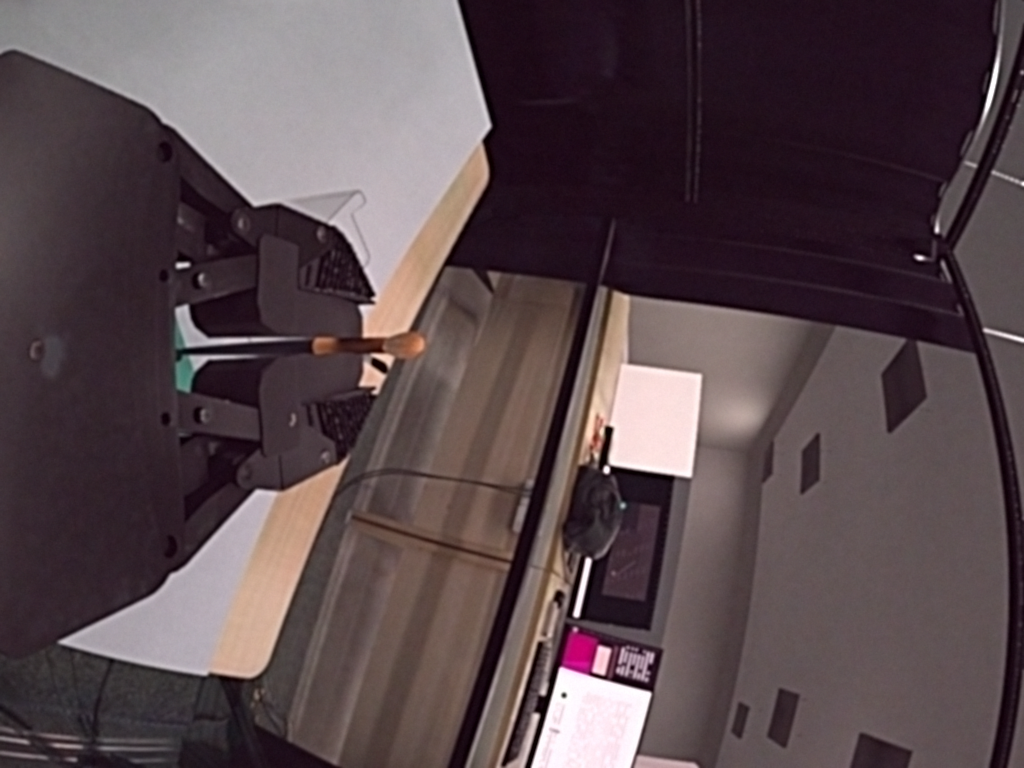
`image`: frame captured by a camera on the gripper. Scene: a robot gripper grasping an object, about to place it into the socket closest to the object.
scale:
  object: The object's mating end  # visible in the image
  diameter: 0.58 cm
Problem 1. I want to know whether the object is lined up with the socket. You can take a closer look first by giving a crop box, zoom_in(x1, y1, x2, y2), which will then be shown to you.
zoom_in(140, 300, 240, 400)
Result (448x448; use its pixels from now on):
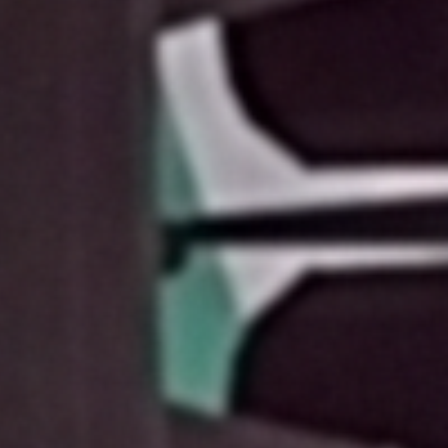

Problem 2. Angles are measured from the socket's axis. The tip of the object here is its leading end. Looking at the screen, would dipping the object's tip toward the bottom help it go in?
No

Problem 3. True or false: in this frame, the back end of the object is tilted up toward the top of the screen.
True

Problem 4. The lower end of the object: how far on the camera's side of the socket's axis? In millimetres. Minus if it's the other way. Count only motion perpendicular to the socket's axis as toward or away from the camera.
0.6

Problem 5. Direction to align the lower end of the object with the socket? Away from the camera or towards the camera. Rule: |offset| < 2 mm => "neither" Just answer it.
neither
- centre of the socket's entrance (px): (167, 248)
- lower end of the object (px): (185, 231)
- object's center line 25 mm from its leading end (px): (292, 227)
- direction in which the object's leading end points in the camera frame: [-0.95, -0.02, 0.30]
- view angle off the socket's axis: 32°
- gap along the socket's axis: 5.0 mm
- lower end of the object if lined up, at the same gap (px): (186, 252)
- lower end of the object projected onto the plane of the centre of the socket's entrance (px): (166, 228)
